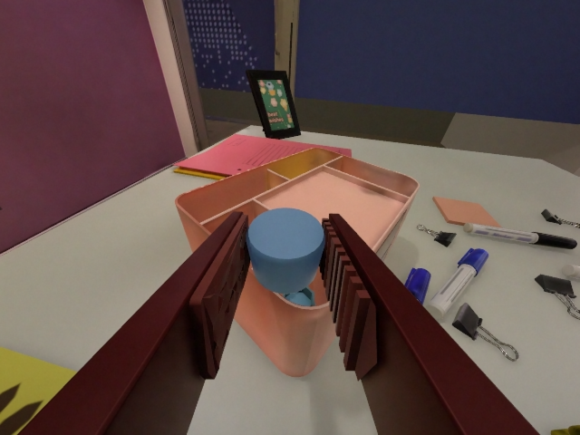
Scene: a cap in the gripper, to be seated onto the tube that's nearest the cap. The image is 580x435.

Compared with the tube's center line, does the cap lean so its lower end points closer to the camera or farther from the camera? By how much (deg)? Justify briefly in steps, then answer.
If it were straight, the cap would be seen about 38° from end-on
It's seen about 37° from end-on
Its top leans 38 - 37 = 1° closer to the camera, so its lower end points farther from the camera
Answer: Farther, 1°
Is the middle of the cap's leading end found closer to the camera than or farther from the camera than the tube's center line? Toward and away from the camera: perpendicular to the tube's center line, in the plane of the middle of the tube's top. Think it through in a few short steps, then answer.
Lower end at [285, 267], tube at [298, 297]
Gap along the axis ≈ 43.7 mm
Pushed straight on, it lands at [282, 317]
Its miss has a component of 22.7 px closer to the camera
Scale that way ≈ 1.68 px/mm
Offset = 22.7 / 1.68 = 13.5 mm
Answer: Closer
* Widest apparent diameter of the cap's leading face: 62 px
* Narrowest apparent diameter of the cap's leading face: 51 px
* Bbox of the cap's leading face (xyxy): [254, 244, 315, 295]
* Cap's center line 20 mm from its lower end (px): [286, 231]
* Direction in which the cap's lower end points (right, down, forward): [-0.03, 0.78, 0.62]
